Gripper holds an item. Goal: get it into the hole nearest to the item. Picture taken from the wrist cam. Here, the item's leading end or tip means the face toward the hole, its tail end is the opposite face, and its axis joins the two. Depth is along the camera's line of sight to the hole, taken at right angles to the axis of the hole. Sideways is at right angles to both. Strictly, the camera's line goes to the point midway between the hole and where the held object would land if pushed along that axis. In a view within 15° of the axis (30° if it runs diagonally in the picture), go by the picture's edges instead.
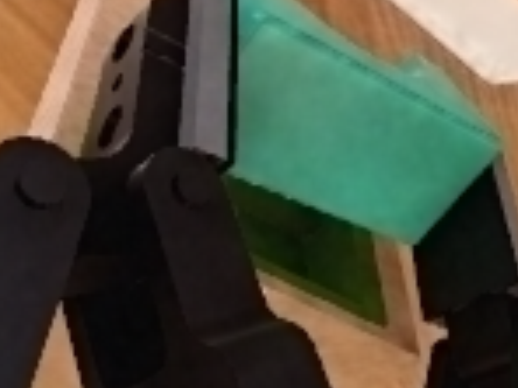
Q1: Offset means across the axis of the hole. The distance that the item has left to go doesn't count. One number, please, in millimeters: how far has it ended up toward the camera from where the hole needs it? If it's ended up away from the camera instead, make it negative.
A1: +4 mm

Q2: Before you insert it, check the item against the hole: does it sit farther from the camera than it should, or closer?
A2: Closer

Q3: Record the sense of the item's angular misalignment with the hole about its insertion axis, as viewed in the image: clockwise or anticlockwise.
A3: anticlockwise

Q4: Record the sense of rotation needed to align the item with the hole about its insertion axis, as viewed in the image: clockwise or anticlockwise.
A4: clockwise

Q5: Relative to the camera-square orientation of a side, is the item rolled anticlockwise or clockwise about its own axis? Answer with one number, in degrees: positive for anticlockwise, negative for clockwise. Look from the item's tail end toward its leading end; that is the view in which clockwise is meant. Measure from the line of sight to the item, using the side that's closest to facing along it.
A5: 35

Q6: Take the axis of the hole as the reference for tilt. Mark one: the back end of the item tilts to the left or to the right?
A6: left

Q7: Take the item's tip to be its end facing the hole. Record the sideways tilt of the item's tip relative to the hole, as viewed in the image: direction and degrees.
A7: Right, 6°

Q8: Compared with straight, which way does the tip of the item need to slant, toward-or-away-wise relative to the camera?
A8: Away from the camera

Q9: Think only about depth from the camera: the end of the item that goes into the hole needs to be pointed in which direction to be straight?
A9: Away from the camera

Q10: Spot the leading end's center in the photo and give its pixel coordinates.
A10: [280, 158]

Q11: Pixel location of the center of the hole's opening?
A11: [246, 194]

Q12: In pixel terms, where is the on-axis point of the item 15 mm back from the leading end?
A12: [324, 101]

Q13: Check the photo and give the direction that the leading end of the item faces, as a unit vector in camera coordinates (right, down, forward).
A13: [-0.57, 0.76, 0.30]

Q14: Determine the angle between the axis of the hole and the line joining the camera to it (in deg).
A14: 55

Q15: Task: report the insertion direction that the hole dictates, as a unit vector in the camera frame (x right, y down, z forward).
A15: [-0.61, 0.66, 0.44]

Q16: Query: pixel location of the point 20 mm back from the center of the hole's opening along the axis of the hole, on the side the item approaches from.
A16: [304, 135]

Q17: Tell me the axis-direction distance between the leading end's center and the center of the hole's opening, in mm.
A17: 15

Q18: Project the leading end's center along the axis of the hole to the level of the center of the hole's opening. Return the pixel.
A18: [237, 201]

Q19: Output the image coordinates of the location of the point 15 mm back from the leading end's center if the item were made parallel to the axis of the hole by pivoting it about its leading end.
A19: [328, 109]

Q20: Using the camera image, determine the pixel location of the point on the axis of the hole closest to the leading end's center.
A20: [288, 151]

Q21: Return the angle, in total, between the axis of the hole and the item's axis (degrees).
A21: 10
